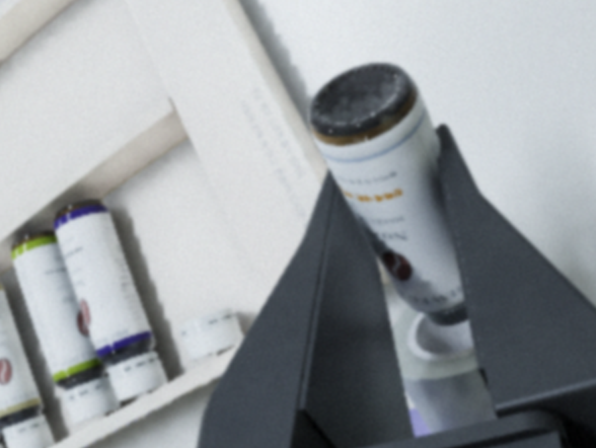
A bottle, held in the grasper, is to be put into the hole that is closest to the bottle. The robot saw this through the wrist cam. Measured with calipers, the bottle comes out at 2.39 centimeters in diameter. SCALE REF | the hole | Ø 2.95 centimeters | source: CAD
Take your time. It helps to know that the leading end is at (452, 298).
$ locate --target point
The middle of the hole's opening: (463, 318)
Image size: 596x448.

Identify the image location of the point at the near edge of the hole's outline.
(477, 344)
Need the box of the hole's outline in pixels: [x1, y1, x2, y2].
[415, 284, 512, 354]
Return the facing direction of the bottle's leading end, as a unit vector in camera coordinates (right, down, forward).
[0.27, 0.69, 0.67]
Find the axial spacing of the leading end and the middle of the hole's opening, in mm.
10.1
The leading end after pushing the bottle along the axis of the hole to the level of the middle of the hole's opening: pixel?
(466, 326)
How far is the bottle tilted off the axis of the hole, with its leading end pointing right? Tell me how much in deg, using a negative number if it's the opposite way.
-1
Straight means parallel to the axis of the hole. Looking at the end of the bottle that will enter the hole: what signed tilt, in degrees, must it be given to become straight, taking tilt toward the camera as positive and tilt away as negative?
20°
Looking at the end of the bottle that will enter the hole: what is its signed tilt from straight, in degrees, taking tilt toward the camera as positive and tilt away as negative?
-20°
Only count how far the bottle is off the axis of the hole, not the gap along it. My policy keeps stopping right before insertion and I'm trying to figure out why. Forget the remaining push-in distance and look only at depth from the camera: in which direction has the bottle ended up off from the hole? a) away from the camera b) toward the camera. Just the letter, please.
b
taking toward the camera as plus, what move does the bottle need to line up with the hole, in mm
-4.7 mm
